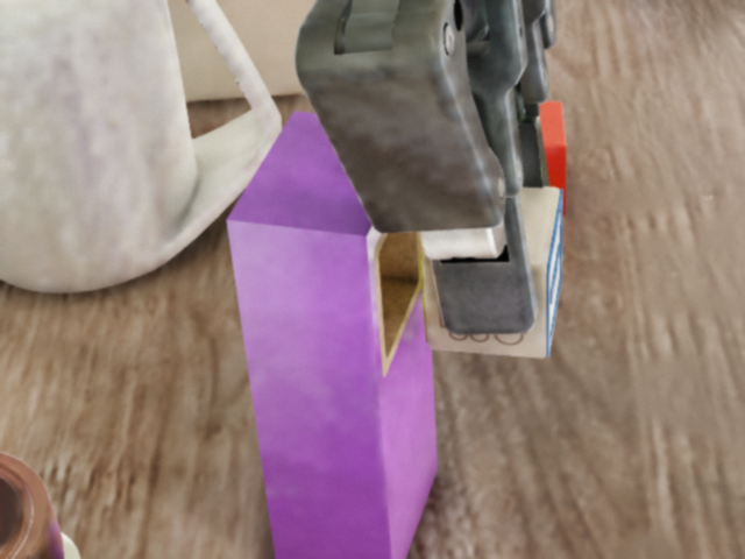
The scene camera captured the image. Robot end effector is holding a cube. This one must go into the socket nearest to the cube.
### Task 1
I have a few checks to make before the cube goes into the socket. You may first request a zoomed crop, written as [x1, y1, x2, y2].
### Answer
[330, 130, 640, 440]
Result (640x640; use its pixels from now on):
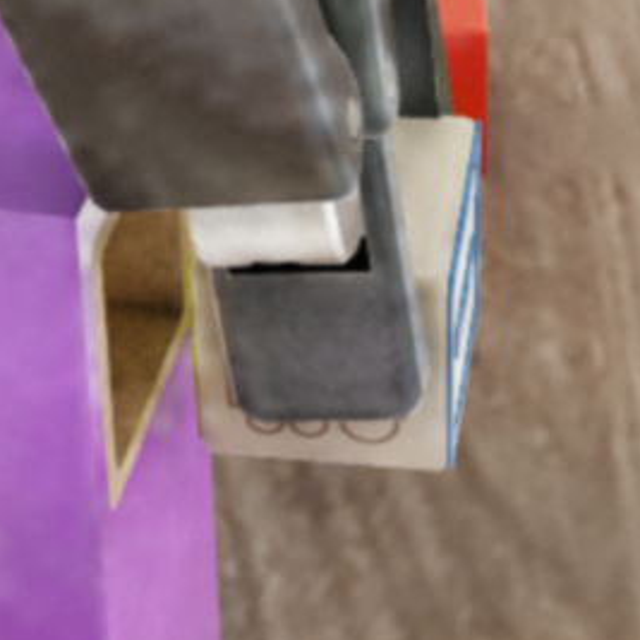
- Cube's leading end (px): [212, 277]
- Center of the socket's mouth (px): [145, 285]
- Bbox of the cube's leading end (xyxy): [182, 100, 238, 454]
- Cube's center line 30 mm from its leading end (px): [463, 297]
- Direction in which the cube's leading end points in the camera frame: [-0.98, -0.08, 0.20]
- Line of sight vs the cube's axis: 81°
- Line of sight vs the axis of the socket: 76°
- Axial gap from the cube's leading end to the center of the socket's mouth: 3 mm
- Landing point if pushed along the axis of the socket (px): [183, 274]

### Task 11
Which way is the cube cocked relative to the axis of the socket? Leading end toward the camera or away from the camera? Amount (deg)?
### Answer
Toward, 3°

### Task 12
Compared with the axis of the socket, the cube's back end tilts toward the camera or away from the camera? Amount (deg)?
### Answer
Away, 3°

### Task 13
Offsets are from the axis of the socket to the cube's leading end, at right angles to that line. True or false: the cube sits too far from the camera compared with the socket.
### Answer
True

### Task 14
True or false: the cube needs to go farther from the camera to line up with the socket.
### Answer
False

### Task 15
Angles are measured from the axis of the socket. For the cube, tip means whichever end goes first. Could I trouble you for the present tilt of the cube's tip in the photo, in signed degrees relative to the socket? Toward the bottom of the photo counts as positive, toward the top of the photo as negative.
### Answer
+2°

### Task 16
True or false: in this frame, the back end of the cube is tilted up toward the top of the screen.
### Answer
True

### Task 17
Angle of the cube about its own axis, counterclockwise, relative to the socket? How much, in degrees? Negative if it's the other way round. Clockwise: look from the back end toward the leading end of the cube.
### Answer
5
